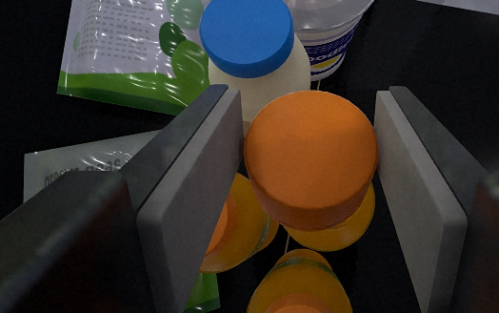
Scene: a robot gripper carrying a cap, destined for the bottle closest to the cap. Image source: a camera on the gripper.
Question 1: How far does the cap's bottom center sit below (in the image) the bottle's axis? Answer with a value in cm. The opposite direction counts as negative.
-0.2
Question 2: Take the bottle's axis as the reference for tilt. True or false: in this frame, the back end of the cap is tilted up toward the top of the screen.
True
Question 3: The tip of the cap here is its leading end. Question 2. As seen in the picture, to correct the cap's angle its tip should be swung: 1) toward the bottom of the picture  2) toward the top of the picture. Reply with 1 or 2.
2
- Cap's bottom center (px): (310,172)
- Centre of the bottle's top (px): (331,191)
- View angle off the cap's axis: 23°
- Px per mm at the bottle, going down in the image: 2.7
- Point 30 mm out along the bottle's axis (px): (338,183)
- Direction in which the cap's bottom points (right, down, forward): [-0.03, 0.53, 0.84]
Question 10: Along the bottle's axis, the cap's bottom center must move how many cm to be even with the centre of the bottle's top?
Unclear from nearly end-on: probably 3.6 to 5 cm. A side view would help.
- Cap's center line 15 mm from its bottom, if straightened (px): (310,163)
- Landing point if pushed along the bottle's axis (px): (309,186)
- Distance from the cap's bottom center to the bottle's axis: 0.9 cm
